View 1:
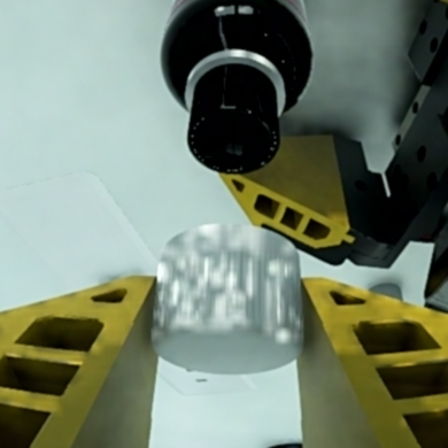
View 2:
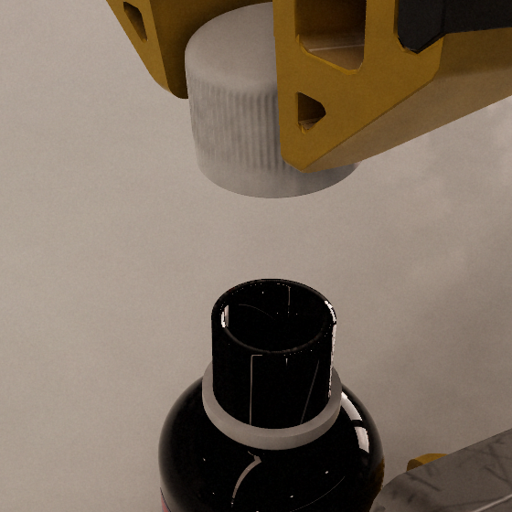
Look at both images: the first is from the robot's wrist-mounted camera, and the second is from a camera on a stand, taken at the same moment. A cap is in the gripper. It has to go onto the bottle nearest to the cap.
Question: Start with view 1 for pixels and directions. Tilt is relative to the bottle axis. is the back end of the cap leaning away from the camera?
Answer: yes

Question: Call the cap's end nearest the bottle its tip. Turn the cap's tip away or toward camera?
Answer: away

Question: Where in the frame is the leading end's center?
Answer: [229, 262]

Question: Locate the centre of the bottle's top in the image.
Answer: [233, 141]

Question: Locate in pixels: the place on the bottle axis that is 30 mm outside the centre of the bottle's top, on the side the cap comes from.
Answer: [229, 236]

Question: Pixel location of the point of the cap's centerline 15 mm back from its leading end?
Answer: [227, 332]

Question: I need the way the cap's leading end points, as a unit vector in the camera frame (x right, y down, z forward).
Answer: [0.04, -0.71, 0.71]

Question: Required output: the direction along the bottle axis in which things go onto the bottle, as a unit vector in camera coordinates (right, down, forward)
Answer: [0.05, -0.64, 0.77]

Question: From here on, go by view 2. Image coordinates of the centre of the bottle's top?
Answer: [273, 316]

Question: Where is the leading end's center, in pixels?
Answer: [279, 148]

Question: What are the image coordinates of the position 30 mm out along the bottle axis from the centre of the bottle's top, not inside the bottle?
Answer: [277, 179]

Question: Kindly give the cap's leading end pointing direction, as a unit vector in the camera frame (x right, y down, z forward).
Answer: [0.14, 0.76, 0.64]

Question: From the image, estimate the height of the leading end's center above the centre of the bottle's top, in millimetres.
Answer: 36.3 mm

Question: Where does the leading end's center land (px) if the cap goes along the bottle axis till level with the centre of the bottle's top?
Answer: [274, 317]

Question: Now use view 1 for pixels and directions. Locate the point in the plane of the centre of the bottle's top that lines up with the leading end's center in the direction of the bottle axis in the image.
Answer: [234, 141]

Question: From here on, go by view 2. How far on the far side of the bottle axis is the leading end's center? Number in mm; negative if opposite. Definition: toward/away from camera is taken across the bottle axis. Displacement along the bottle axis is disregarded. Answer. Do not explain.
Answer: -0.4

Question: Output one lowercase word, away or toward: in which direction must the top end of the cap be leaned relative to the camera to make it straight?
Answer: away

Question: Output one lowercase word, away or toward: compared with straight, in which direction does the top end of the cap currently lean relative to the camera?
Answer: toward
